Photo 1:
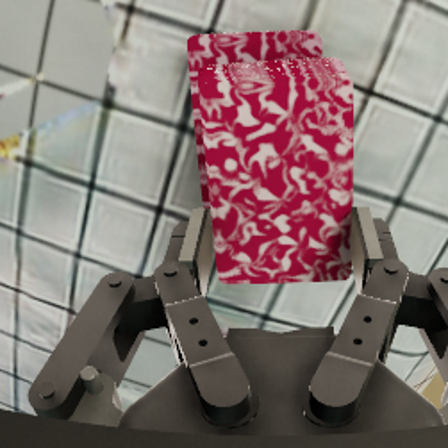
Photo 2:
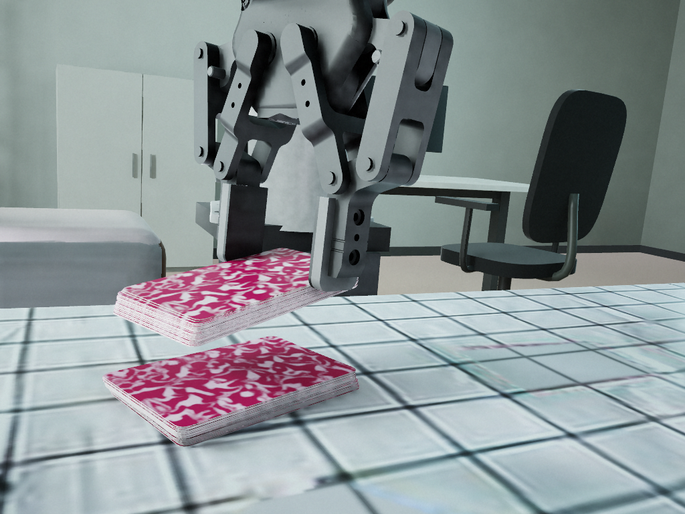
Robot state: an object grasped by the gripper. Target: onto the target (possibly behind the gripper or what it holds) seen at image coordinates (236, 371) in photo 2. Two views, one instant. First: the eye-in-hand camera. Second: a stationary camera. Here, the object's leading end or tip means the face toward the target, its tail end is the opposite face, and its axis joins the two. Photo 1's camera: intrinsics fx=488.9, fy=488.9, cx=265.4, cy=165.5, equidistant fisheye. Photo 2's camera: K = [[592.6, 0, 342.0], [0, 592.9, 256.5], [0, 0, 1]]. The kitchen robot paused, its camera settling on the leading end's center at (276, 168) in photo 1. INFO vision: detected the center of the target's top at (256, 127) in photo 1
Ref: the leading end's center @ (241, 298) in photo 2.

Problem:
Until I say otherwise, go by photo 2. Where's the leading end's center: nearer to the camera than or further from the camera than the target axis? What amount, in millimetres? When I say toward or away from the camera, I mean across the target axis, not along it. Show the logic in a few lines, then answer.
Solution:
Photo 2: leading end at (241, 298), target at (236, 371)
Photo 1: leading end at (276, 168), target at (256, 127)
Let g be the gap along the axis, d the offset away from photo 2's camera, and s the offset to the right in photo 2
s ≈ 0.8 mm
In photo 2 it looks 30.5 mm out along the axis: 0.93 g + 0.37 d = 30.5
In photo 1 it looks 10.9 mm across the axis (right is positive): 0.9 d - 0.43 s = 10.9
Solving: g = 27.8 mm, d = 12.5 mm
Final answer: 12.5 mm further

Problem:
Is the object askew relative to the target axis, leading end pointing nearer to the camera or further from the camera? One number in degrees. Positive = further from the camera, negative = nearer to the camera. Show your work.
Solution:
Leading end at (241, 298)
10 mm back along its center line: (240, 275)
If it were straight, that would be at (242, 275)
The difference has a component of 0.3 px nearer to the camera
At about 0.52 px/mm, that's 0.3 / 0.52 = 0.6 mm
Its tail end leans asin(0.6 / 10) = 3° that way, so its leading end points further from the camera
Final answer: 3

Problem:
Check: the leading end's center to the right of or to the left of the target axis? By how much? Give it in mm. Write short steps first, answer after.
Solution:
Leading end at (241, 298), target at (236, 371)
Gap along the axis ≈ 27.9 mm
Pushed straight on, it lands at (238, 360)
Its miss has a component of 2.0 px to the right
Scale that way ≈ 2.41 px/mm
Offset = 2.0 / 2.41 = 0.8 mm
Final answer: 0.8 mm right
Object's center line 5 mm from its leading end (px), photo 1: (276, 172)
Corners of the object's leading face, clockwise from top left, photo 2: (109, 312), (274, 264), (361, 285), (193, 348)
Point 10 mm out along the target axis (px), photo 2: (237, 348)
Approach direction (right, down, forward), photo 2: [-0.07, 0.98, 0.18]
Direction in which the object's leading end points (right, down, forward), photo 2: [0.03, 0.97, 0.26]
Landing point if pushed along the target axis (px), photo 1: (278, 144)
